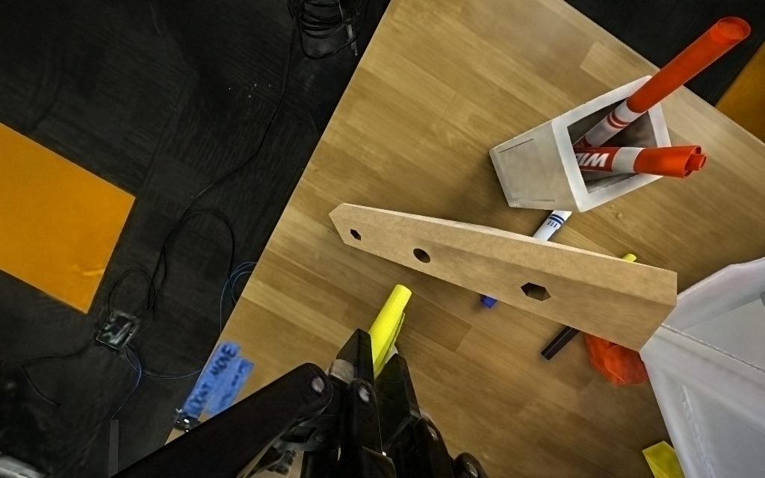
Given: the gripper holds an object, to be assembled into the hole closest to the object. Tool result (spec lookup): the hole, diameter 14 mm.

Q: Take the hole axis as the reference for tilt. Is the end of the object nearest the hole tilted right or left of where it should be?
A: left
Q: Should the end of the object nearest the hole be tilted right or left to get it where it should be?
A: right
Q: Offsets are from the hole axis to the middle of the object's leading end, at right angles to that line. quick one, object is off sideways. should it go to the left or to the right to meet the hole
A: to the left
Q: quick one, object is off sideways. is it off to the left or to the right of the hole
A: to the right
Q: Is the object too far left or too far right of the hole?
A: right
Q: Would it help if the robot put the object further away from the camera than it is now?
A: Yes
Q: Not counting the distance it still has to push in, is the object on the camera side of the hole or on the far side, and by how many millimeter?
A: On the camera side, 6.5 mm.
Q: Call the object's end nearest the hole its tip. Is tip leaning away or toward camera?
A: toward
